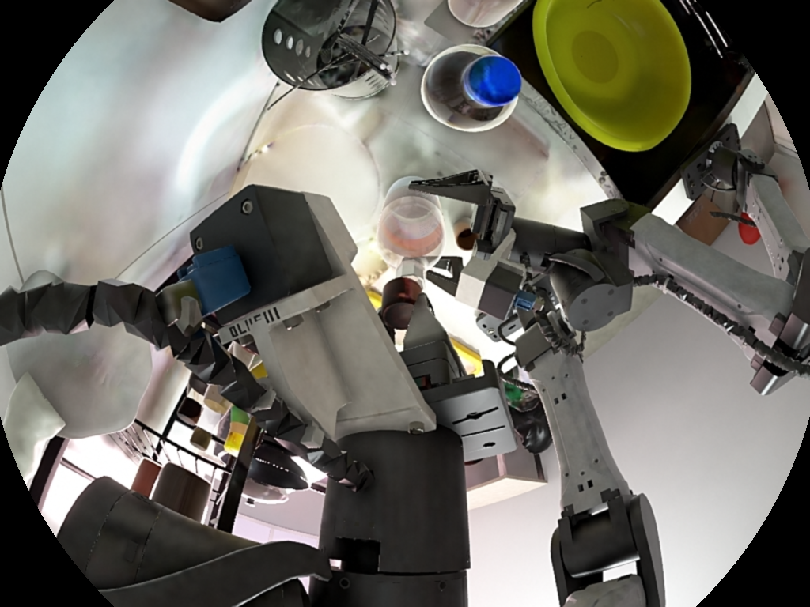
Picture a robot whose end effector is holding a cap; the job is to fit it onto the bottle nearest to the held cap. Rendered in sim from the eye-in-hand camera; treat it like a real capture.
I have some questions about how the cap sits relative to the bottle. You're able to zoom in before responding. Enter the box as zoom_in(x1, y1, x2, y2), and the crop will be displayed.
zoom_in(360, 240, 460, 340)
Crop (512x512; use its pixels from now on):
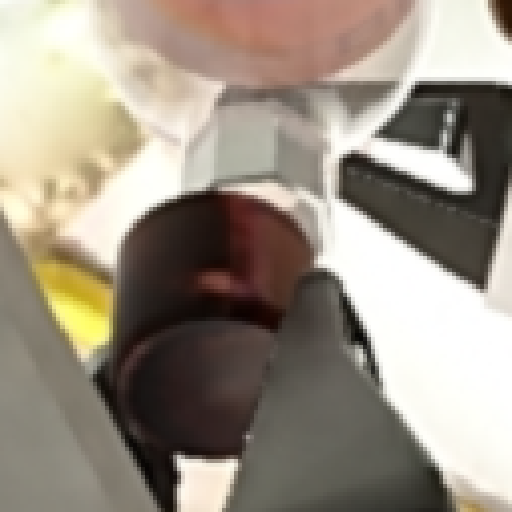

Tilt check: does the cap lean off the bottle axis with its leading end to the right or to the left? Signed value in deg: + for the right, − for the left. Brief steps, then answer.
Leading end at [215, 270]
20 mm back along its center line: [215, 374]
If it were straight, that would be at [210, 365]
The difference has a component of 5.3 px to the right
At about 7.94 px/mm, that's 5.3 / 7.94 = 0.7 mm
Its rear end leans asin(0.7 / 20) = 2° that way, so its leading end points to the left
=> -2

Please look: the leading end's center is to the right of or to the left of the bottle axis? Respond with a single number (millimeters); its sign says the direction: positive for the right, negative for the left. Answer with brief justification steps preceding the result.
Leading end at [215, 270], bottle at [255, 237]
Gap along the axis ≈ 8.4 mm
Pushed straight on, it lands at [218, 235]
Its miss has a component of 37.9 px to the left
Scale that way ≈ 7.1 px/mm
Offset = 37.9 / 7.1 = 5.3 mm
=> -5.3

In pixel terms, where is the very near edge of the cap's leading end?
[218, 189]

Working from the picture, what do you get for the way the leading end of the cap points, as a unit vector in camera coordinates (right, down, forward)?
[0.00, -0.67, 0.74]
